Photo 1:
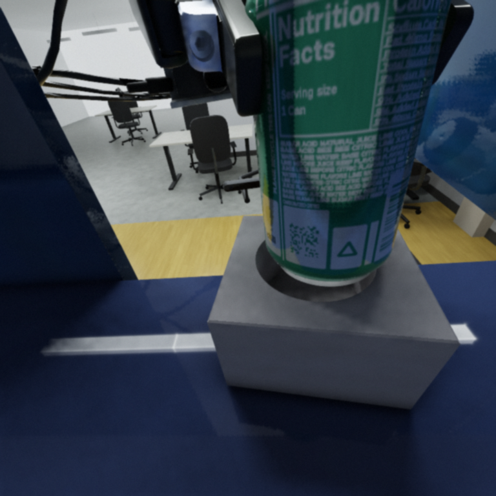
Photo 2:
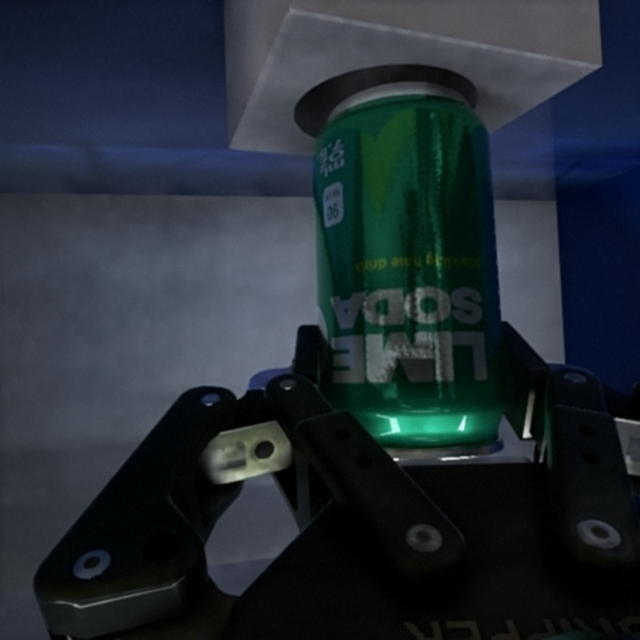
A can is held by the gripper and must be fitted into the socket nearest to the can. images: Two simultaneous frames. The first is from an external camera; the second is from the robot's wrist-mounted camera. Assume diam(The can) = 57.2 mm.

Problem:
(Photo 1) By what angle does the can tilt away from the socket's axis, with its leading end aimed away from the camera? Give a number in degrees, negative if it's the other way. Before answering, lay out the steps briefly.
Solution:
If it were straight, the can would be seen about 51° from end-on
It's seen about 55° from end-on
Its rear end leans 55 - 51 = 4° away from the camera, so its leading end points towards the camera
Answer: -4
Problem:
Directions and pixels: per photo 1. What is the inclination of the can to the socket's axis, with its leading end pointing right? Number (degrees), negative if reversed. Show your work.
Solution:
Leading end at (324, 255)
50 mm back along its center line: (329, 151)
If it were straight, that would be at (336, 154)
The difference has a component of 6.5 px left
At about 2.72 px/mm, that's 6.5 / 2.72 = 2.4 mm
Its rear end leans asin(2.4 / 50) = 3° that way, so its leading end points right
Answer: 3
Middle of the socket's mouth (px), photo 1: (312, 256)
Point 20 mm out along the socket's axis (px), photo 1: (315, 223)
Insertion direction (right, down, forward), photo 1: [0.09, 0.79, 0.61]
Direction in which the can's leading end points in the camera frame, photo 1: [0.12, 0.83, 0.54]
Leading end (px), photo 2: (397, 121)
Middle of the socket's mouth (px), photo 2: (383, 112)
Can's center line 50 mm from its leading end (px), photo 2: (403, 268)
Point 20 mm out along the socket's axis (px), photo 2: (386, 173)
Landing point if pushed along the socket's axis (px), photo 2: (396, 115)
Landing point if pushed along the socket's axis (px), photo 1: (323, 258)
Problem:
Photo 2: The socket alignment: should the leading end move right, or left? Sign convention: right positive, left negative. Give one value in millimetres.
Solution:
-4.2
